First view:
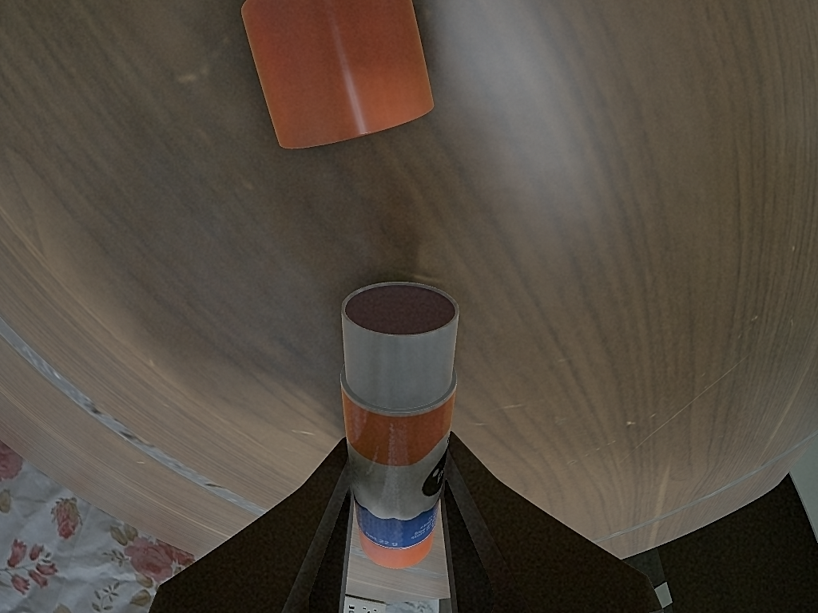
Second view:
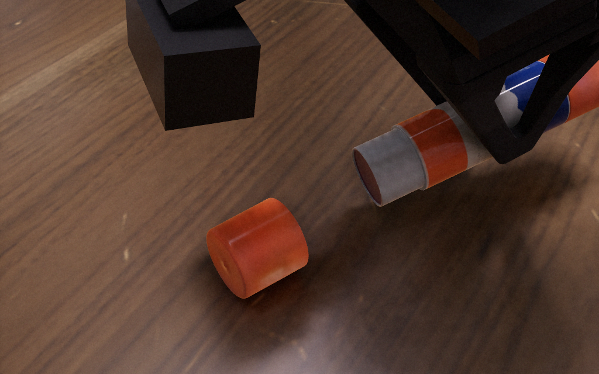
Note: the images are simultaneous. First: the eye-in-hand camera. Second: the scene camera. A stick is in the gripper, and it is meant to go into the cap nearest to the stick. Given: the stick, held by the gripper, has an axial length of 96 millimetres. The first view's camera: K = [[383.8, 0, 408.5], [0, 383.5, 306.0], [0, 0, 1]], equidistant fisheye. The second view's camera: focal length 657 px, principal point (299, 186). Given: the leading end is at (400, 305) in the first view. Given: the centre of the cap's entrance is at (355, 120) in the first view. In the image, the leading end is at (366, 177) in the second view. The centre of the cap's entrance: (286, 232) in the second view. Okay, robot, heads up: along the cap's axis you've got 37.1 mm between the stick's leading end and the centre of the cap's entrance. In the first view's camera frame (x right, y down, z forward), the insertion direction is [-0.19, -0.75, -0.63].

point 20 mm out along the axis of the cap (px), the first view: (380, 219)
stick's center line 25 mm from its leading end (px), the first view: (398, 397)
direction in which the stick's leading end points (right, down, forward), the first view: [0.03, -0.89, -0.46]
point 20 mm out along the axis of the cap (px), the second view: (330, 208)
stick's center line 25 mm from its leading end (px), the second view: (425, 150)
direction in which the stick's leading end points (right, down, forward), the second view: [-0.90, 0.42, -0.13]
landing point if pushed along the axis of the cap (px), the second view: (285, 220)
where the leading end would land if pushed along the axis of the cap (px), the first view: (353, 127)

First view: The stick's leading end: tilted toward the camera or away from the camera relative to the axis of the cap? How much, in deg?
10 degrees away

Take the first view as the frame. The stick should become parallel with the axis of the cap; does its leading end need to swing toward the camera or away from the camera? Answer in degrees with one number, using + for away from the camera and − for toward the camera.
-10

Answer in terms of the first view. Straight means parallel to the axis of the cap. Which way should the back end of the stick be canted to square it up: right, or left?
It should be canted right.

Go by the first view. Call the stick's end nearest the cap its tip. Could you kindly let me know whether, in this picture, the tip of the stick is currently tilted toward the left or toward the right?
The tip is tilted toward the right.

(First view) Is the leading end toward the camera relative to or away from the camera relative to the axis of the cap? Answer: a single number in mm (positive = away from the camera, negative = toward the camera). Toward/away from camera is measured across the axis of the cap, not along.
-5.8

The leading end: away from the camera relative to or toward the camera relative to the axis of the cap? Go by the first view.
toward

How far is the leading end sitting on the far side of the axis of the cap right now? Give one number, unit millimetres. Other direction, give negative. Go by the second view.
-4.6

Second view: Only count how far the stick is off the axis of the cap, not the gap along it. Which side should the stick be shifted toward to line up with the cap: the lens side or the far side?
the far side
